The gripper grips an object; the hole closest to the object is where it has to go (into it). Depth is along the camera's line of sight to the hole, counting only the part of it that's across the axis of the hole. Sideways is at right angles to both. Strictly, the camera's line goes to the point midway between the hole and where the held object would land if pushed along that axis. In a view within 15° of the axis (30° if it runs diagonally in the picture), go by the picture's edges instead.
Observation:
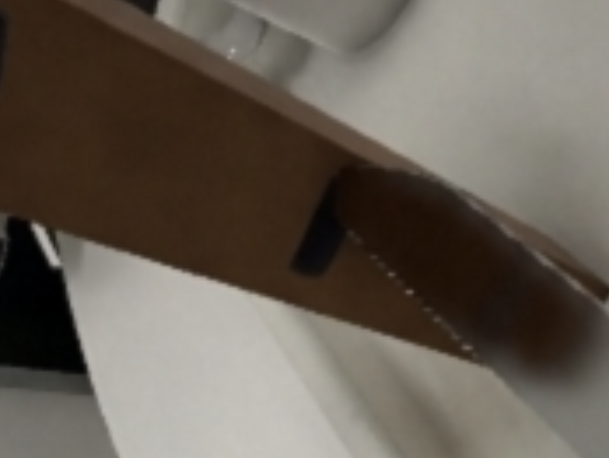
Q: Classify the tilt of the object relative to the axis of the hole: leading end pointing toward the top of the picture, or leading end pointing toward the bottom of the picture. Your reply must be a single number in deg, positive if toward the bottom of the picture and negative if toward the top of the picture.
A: 2
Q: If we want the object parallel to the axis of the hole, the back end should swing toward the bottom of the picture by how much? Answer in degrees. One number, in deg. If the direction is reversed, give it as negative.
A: 2
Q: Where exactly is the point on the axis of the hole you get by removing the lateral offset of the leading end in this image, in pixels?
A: (330, 232)
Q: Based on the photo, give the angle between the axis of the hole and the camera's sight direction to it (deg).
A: 31°
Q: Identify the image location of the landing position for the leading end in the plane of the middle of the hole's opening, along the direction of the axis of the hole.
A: (338, 172)
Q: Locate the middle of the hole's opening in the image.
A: (328, 229)
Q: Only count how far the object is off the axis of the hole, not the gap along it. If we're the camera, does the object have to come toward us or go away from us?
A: away from us
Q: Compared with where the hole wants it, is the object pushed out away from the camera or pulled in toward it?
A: Pulled in
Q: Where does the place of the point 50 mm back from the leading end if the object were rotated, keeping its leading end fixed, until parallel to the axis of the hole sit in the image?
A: (498, 323)
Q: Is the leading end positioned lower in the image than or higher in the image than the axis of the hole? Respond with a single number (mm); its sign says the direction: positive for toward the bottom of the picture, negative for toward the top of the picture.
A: -8.2
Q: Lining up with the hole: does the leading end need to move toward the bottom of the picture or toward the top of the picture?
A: down
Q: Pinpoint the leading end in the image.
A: (341, 175)
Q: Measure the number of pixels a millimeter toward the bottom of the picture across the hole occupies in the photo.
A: 5.8
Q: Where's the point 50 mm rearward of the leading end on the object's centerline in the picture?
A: (507, 318)
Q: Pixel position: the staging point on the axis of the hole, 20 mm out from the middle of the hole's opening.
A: (380, 283)
